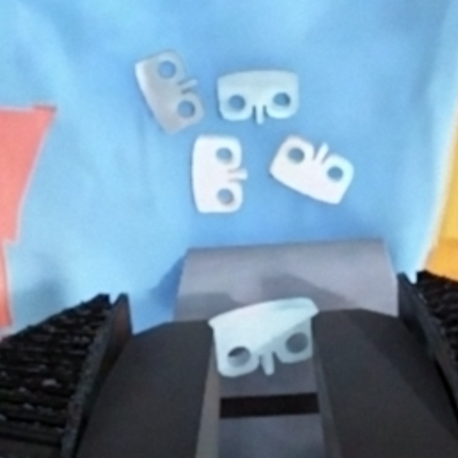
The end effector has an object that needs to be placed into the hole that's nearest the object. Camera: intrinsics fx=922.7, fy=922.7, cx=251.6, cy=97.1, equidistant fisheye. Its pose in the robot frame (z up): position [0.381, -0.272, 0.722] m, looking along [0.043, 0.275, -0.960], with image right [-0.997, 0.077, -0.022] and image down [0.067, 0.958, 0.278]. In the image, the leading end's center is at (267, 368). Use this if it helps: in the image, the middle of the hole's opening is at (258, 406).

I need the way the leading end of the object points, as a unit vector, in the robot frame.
[0.01, 1.00, -0.06]
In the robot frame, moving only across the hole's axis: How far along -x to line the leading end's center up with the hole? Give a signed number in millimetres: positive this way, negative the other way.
-2
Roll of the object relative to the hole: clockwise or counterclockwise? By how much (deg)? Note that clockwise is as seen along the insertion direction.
17.3° counterclockwise
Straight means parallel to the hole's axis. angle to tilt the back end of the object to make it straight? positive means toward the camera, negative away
-3.3°
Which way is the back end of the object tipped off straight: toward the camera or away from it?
The back end is tipped toward the camera.
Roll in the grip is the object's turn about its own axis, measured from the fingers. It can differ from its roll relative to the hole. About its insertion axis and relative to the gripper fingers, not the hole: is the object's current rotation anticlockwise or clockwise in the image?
anticlockwise
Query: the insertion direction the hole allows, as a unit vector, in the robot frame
[0.00, 1.00, 0.00]
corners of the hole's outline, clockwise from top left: (199, 398), (318, 391), (320, 413), (196, 419)
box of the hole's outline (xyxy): [196, 391, 320, 419]
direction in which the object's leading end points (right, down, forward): [0.07, 0.94, 0.33]
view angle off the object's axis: 53.8°
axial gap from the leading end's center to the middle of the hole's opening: 8 mm
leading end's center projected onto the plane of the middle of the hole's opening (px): (270, 406)
